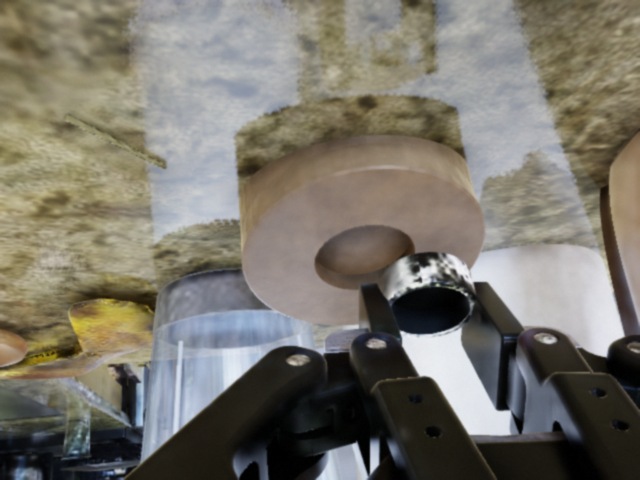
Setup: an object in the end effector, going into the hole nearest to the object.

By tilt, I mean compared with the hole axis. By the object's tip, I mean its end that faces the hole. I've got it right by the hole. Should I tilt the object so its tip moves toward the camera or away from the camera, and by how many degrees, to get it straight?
Tip toward the camera, 3°

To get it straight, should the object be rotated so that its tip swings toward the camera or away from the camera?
Toward the camera

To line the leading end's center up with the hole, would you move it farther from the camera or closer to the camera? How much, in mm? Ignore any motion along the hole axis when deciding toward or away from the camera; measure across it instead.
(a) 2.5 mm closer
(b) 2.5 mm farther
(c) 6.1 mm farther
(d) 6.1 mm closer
b

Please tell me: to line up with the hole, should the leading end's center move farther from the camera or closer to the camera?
Farther

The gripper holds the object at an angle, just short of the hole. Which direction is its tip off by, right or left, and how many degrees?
Right, 5 degrees

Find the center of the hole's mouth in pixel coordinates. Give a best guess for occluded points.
[364, 259]

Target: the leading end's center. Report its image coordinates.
[423, 281]

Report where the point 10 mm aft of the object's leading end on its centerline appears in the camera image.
[428, 308]

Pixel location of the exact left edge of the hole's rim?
[316, 271]

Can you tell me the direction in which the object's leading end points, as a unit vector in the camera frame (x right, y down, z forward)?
[-0.02, -0.74, 0.67]

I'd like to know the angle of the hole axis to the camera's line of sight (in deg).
52 deg

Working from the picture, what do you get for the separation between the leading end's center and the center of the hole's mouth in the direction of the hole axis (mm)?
15.7 mm

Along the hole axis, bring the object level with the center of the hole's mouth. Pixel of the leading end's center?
[412, 242]

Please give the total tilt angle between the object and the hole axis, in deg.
6 deg
